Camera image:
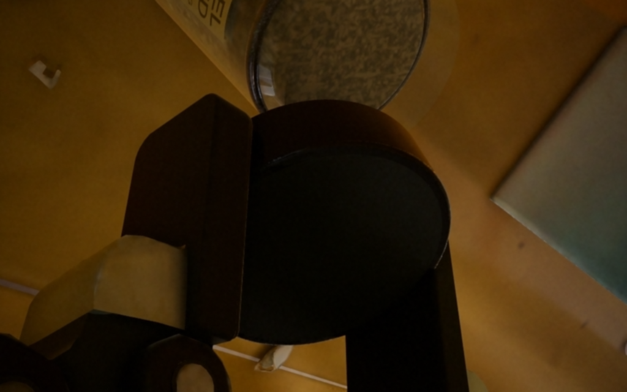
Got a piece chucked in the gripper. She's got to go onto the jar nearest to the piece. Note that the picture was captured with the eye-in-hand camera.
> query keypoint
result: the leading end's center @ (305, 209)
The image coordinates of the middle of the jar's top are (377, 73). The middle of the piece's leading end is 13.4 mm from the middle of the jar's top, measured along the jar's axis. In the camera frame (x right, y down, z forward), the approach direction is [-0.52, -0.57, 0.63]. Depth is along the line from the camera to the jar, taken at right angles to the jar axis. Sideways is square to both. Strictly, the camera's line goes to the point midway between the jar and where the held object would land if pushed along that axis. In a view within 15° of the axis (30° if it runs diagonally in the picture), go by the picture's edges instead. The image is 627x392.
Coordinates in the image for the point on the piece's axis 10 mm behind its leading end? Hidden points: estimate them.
(320, 247)

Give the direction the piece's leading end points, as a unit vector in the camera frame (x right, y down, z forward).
[-0.26, -0.62, 0.74]

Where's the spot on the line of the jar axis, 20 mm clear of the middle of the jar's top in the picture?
(445, 127)

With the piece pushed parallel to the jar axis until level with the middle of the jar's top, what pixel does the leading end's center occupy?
(269, 167)

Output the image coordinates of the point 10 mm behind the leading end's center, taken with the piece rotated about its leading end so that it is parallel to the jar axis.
(336, 244)

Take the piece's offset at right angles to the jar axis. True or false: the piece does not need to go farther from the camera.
False

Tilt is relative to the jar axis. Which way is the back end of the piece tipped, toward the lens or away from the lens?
Toward the lens

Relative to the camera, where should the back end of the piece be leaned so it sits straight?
Away from the camera

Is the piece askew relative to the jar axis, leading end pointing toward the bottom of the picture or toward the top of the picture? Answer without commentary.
up

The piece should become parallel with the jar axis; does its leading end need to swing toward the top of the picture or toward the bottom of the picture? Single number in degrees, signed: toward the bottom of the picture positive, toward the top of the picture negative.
12

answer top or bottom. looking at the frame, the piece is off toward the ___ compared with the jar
bottom

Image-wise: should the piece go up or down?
Up
